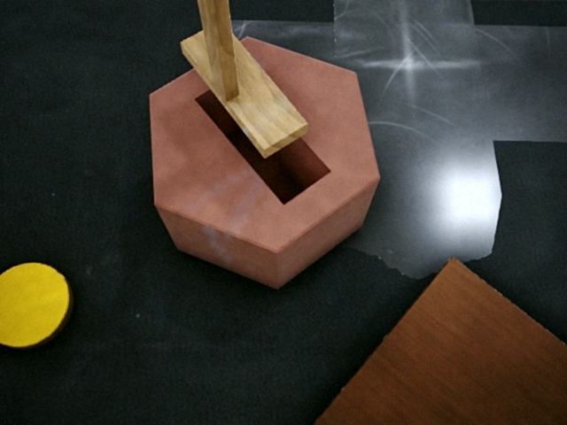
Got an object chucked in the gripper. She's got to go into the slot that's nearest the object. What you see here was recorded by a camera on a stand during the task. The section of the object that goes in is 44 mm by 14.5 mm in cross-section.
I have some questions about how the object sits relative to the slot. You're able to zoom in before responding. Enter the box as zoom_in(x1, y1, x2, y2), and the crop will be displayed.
zoom_in(100, 0, 370, 270)
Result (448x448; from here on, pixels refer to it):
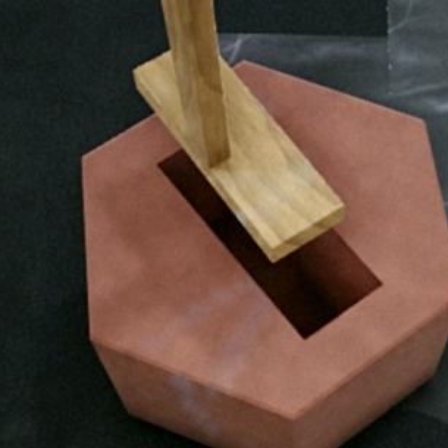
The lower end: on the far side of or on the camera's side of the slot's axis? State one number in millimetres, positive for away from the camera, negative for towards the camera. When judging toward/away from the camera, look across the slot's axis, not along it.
3
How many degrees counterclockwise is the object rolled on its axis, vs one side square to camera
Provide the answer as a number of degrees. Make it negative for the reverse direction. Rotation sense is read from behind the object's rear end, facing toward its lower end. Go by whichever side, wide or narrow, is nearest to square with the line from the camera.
27.9
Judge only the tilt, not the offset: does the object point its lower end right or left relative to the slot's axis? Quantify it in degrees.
right, 0.4°
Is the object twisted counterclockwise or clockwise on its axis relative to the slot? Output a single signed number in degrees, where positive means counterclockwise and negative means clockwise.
-2.7
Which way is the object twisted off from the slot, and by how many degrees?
Clockwise, 2.7°
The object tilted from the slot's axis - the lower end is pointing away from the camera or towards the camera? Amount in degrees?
0.0°
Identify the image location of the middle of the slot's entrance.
(266, 222)
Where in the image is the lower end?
(236, 152)
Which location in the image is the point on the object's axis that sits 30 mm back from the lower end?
(222, 29)
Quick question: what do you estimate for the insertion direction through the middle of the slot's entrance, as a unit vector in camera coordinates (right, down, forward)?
[-0.01, 0.39, 0.92]
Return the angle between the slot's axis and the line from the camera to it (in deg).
31.2°
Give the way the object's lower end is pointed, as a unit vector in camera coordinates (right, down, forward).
[0.00, 0.39, 0.92]
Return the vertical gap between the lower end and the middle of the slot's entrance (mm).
19 mm
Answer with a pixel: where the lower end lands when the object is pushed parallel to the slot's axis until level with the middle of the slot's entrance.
(242, 210)
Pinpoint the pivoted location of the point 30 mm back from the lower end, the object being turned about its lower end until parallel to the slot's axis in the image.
(224, 29)
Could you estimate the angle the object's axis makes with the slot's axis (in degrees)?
0.4°
